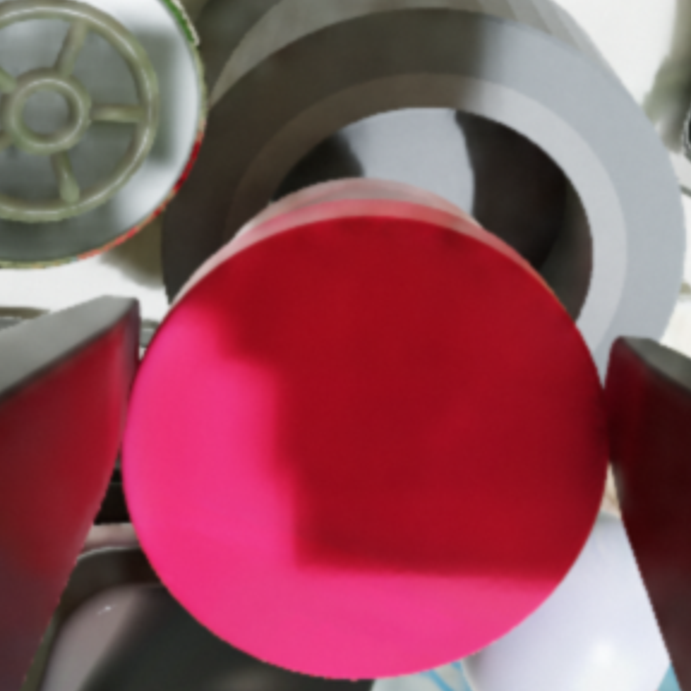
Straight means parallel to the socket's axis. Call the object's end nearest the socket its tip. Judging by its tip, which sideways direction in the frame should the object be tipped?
Right
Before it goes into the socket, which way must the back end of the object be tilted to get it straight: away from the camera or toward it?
The back end must be tilted 13° away from the camera.
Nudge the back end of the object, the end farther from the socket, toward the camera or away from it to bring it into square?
Away from it
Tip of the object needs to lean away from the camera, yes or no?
No
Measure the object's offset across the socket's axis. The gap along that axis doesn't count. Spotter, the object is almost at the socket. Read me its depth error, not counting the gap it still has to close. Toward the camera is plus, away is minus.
-6 mm
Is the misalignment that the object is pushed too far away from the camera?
Yes
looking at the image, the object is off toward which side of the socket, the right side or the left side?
the left side
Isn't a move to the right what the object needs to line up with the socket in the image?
Yes
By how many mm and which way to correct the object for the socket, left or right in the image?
10 mm right
